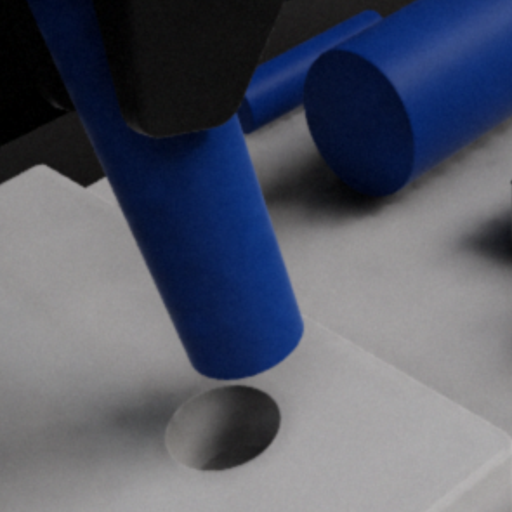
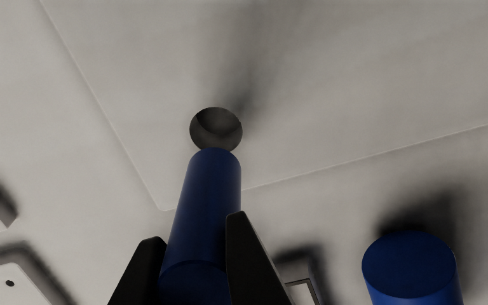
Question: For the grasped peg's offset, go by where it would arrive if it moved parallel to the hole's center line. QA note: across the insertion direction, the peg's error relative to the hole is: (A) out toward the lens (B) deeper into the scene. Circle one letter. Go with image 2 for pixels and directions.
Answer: B
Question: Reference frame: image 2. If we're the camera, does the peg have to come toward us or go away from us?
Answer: toward us
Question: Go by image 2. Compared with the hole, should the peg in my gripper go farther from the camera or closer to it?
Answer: It should go closer to the camera.
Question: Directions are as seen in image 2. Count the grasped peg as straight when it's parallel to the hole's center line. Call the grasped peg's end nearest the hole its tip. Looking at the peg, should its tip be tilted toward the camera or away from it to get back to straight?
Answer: toward
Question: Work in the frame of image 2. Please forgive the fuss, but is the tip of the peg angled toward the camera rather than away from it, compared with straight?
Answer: No
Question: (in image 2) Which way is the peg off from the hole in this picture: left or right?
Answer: right
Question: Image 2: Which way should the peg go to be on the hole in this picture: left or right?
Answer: left
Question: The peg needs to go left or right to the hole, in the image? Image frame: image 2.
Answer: Left
